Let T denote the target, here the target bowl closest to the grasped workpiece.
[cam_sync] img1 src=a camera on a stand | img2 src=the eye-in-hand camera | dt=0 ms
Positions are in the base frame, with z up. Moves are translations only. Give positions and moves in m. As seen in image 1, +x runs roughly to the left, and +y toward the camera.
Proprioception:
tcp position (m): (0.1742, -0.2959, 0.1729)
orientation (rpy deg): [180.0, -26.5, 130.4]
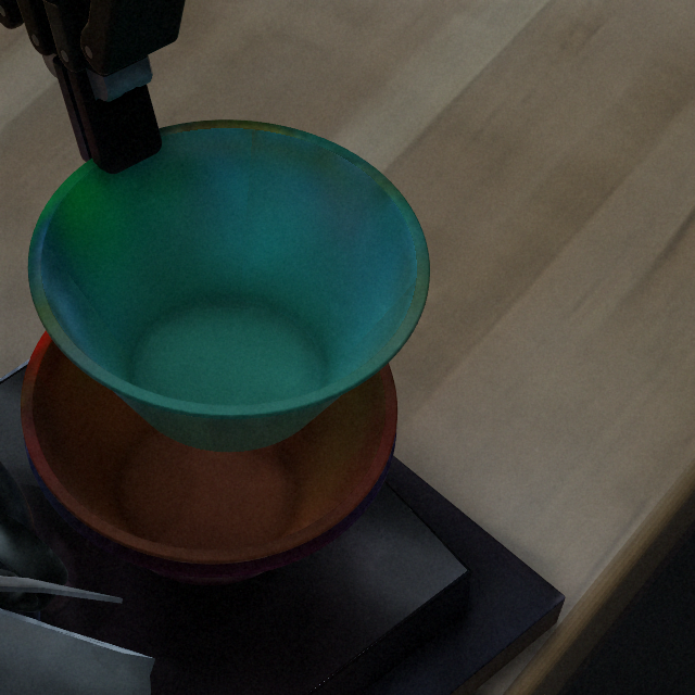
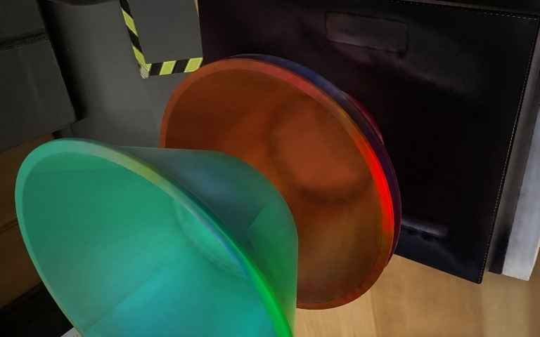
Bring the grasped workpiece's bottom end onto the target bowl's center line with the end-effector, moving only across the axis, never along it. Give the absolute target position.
(0.1796, -0.2959, 0.1729)
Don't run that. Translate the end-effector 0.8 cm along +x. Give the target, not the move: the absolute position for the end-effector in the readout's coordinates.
(0.1822, -0.2959, 0.1729)
